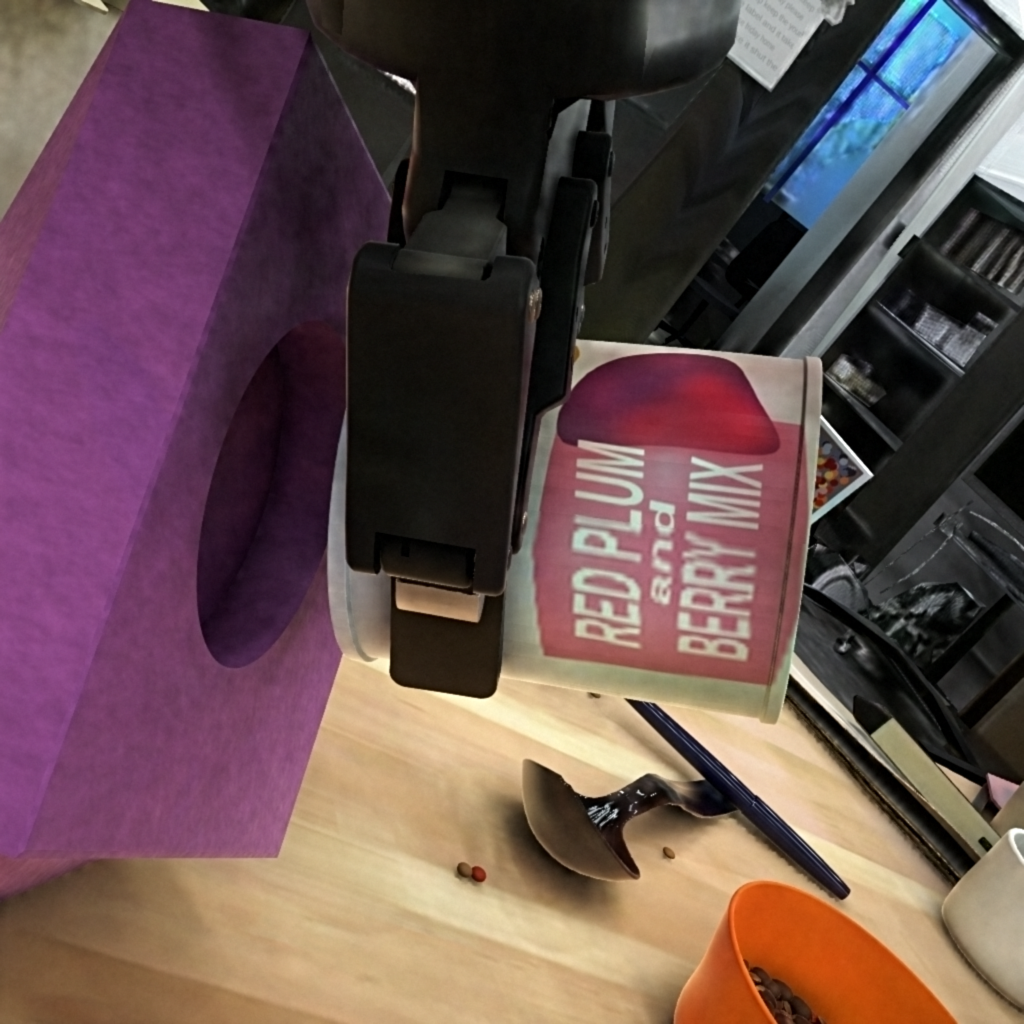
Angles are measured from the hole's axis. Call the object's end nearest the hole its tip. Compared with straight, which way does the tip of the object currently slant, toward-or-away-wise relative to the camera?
Toward the camera
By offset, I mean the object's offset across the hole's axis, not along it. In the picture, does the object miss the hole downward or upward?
It misses upward in the picture.
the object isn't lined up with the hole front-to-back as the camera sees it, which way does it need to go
forward, toward the camera
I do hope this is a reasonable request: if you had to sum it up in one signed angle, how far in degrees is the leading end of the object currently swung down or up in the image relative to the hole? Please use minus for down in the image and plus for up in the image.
-8°
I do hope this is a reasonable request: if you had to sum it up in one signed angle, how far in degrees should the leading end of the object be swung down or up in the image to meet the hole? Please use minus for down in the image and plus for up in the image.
+8°
